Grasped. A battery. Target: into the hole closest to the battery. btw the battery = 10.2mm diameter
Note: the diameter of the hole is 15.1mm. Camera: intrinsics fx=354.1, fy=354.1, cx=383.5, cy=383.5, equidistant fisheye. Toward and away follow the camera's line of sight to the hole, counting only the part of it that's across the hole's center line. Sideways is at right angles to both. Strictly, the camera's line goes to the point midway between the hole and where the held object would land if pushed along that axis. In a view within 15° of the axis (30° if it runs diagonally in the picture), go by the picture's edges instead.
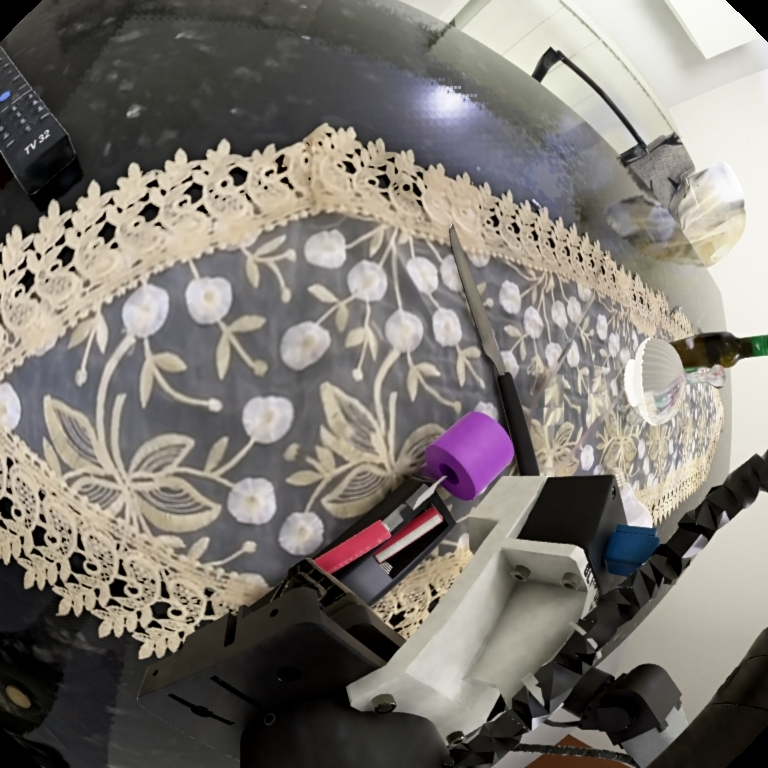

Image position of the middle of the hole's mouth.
(448, 474)
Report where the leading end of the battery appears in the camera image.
(387, 526)
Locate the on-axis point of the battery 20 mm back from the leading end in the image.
(354, 547)
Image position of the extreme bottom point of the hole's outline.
(458, 484)
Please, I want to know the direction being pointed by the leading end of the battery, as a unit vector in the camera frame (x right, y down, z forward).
[0.83, -0.52, 0.19]
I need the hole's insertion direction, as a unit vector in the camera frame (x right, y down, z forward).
[0.76, -0.50, 0.42]
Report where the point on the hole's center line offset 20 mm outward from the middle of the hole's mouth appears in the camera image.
(422, 497)
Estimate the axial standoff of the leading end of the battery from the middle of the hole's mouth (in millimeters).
44.8
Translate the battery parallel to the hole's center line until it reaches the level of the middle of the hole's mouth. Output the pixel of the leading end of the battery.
(450, 473)
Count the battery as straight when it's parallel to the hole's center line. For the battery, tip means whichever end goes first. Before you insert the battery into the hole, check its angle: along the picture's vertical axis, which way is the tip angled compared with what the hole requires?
Down
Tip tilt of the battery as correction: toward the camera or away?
As correction, the tip should be tilted 12° away from the camera.
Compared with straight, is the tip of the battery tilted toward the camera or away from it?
The tip is tilted 12° toward the camera.
